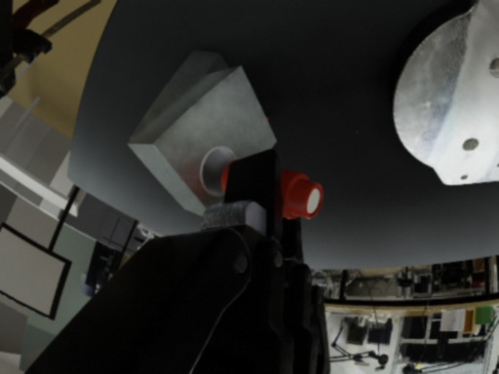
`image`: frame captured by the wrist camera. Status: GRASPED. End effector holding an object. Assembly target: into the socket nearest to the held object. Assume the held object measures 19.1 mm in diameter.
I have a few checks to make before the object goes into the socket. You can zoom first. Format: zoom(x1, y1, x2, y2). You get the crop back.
zoom(160, 80, 340, 260)
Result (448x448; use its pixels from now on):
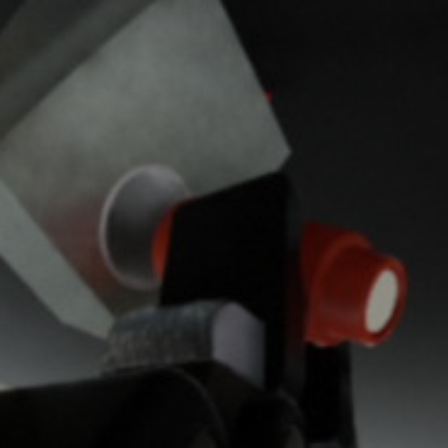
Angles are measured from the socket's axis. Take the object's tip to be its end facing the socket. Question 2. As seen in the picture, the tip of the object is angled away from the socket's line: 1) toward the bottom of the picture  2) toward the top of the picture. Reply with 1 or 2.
2
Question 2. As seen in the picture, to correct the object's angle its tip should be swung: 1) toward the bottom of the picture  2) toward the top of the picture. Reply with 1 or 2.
1
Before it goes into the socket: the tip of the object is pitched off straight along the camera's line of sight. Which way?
Away from the lens
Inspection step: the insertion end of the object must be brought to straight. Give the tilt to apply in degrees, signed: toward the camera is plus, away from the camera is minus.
2°
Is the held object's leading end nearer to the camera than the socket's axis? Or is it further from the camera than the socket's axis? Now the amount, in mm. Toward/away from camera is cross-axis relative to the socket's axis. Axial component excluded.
further, 2.8 mm
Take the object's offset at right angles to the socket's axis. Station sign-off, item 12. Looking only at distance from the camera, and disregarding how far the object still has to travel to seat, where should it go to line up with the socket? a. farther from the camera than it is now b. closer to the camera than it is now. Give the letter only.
b
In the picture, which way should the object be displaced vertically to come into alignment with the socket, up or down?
Up
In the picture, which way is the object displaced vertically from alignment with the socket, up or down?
Down
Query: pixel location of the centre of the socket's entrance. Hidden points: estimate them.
(150, 227)
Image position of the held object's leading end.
(188, 244)
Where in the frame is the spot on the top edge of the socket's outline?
(161, 171)
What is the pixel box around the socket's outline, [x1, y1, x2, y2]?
[105, 170, 190, 283]
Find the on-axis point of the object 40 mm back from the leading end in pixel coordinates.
(363, 296)
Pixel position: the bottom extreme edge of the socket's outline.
(140, 283)
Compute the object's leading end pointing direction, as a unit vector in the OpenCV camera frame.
[-0.71, -0.22, 0.67]
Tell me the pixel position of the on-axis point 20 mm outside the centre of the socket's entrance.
(224, 240)
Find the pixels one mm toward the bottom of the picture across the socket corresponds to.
4.9
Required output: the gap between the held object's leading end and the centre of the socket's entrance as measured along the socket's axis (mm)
8.6 mm
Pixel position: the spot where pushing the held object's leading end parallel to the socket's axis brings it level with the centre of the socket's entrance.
(158, 239)
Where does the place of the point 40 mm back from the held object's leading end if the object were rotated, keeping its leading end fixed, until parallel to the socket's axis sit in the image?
(372, 280)
